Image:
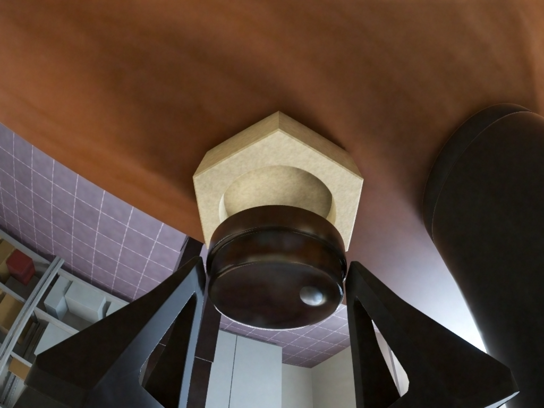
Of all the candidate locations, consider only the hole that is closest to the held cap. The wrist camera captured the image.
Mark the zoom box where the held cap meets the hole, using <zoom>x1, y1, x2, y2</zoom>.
<zoom>170, 90, 390, 310</zoom>
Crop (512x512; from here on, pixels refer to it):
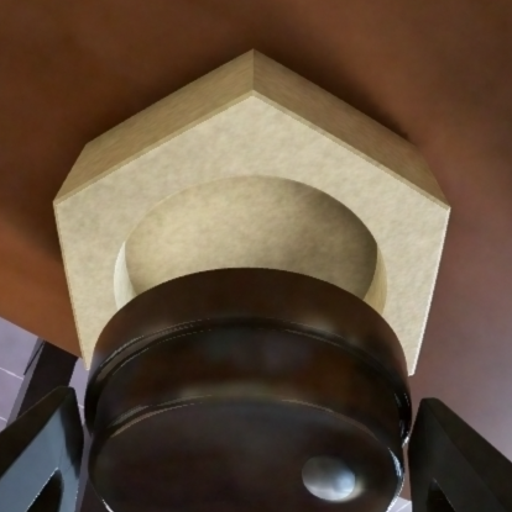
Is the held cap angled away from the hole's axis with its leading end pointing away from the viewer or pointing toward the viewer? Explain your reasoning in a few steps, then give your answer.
If it were straight, the held cap would be seen about 46° from end-on
It's seen about 49° from end-on
Its rear end leans 49 - 46 = 3° away from the viewer, so its leading end points toward the viewer
Answer: toward
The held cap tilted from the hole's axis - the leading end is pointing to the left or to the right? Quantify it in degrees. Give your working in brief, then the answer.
Leading end at (248, 392)
20 mm back along its center line: (245, 477)
If it were straight, that would be at (247, 474)
The difference has a component of 1.2 px to the left
At about 5.76 px/mm, that's 1.2 / 5.76 = 0.2 mm
Its rear end leans asin(0.2 / 20) = 1° that way, so its leading end points to the right
Answer: 1 deg right
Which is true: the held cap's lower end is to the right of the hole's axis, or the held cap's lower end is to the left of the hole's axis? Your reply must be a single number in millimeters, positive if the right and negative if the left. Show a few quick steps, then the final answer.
Leading end at (248, 392), hole at (250, 298)
Gap along the axis ≈ 29.9 mm
Pushed straight in, it lands at (250, 299)
Its miss has a component of 0.1 px to the left
Scale that way ≈ 4.31 px/mm
Offset = 0.1 / 4.31 = 0.0 mm
Answer: 0.0
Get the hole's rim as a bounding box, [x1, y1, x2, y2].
[114, 174, 386, 393]
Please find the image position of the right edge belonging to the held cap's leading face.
(404, 393)
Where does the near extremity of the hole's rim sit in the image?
(252, 174)
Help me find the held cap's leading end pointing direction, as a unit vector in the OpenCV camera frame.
[0.04, -0.61, 0.79]
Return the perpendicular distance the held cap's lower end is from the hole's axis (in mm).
0.2
